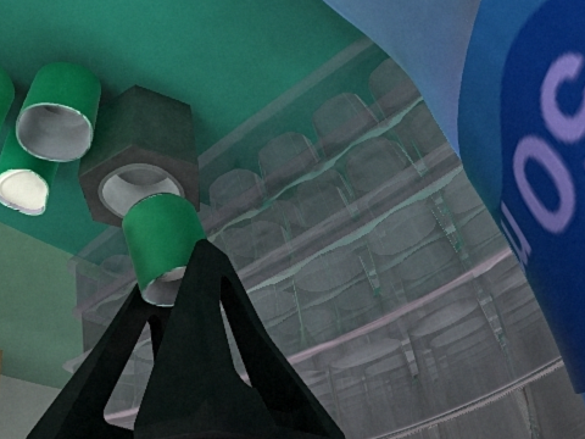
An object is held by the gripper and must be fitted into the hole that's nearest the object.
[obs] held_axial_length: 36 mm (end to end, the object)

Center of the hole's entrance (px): (141, 195)
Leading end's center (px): (156, 211)
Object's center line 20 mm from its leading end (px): (170, 251)
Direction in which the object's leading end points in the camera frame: [-0.33, -0.76, 0.56]
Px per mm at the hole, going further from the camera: 1.6
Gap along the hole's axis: 7.7 mm
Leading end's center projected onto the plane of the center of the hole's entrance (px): (156, 197)
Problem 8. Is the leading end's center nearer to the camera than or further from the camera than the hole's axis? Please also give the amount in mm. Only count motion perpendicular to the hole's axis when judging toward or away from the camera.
1.0 mm further
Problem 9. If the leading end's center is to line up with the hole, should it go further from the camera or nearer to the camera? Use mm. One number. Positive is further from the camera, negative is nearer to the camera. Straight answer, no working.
-1.0
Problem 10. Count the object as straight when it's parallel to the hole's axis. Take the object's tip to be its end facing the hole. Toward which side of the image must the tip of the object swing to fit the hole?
Right
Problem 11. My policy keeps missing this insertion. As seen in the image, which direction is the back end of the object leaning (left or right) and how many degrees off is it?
Right, 13.5 degrees
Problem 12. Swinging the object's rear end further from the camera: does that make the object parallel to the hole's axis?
No
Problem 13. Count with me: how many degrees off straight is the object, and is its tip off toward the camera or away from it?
2.2 degrees, toward the camera.
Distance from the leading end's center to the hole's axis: 6.2 mm
